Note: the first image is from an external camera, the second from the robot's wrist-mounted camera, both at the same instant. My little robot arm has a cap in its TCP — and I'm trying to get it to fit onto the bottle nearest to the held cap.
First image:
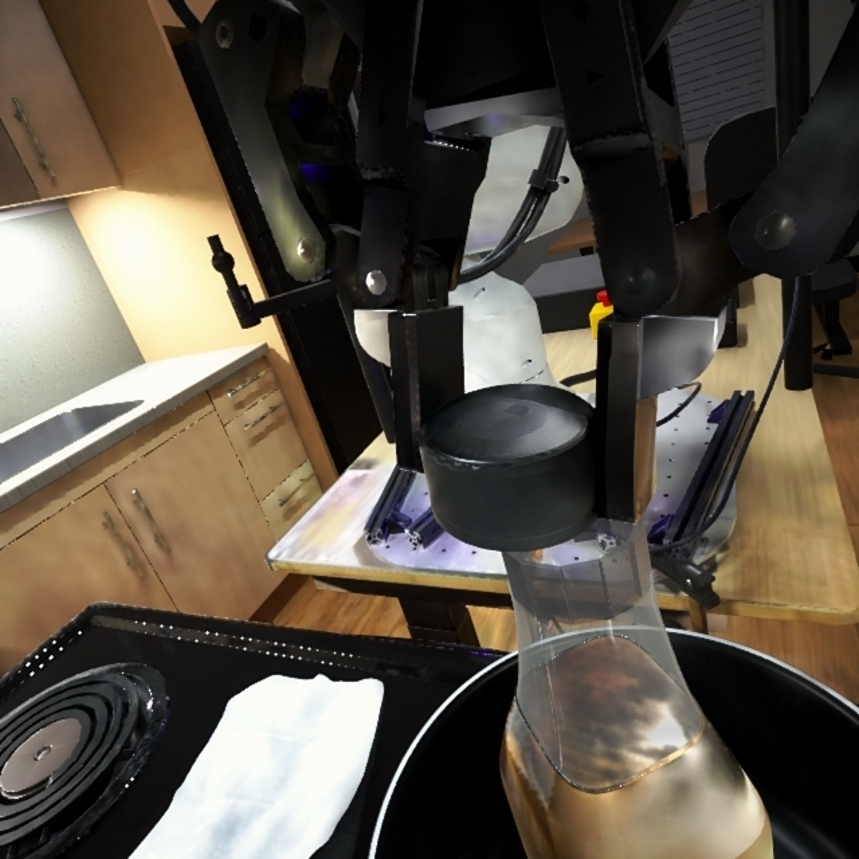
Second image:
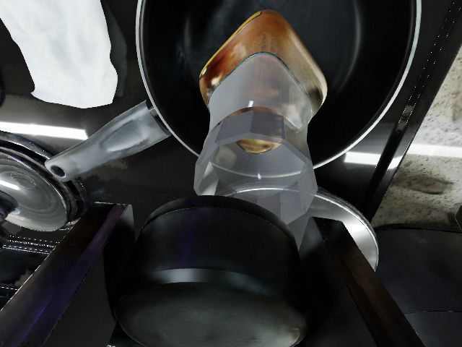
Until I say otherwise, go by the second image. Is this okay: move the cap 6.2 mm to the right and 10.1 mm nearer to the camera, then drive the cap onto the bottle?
Not yet. Tilt the cap's tail end 6° to the left, pivoting on its leading end. Then make that move, and guide it straight on.
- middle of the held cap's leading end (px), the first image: (516, 496)
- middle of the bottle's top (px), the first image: (567, 521)
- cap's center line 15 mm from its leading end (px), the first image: (508, 437)
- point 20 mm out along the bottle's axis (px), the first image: (551, 449)
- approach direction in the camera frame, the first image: [0.27, 0.88, 0.39]
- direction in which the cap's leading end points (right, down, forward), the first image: [0.17, 0.88, 0.44]
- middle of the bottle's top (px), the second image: (252, 188)
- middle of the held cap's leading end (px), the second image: (220, 247)
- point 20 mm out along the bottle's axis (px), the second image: (246, 248)
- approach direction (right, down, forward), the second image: [0.14, -0.58, 0.80]
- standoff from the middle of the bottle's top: 13.8 mm
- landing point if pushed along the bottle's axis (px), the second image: (228, 210)
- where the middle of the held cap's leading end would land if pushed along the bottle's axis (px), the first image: (528, 545)
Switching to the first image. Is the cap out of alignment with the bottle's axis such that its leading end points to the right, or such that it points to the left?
left
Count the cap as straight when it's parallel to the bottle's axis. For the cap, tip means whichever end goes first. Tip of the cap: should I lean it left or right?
Right.
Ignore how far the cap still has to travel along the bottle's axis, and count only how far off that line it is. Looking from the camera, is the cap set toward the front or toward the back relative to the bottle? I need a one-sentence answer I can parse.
It is set toward the front.
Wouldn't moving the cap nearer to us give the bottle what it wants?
No
